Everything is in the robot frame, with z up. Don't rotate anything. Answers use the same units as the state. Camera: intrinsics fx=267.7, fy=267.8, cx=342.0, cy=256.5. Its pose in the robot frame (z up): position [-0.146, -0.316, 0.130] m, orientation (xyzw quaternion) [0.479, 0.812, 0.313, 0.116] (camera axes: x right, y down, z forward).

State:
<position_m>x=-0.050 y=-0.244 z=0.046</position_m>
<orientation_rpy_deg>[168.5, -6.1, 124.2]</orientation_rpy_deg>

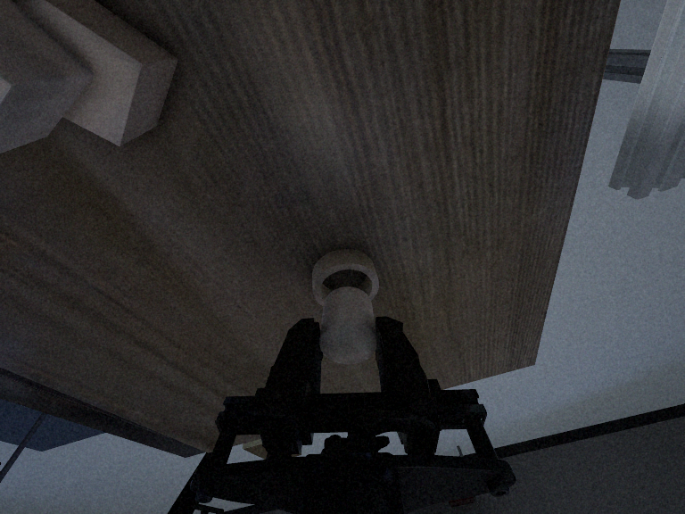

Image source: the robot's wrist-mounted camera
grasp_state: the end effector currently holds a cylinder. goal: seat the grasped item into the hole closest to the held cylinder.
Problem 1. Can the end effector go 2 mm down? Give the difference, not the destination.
x=0.000 y=0.000 z=-0.002
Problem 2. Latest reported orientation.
[168.5, -6.1, 124.2]
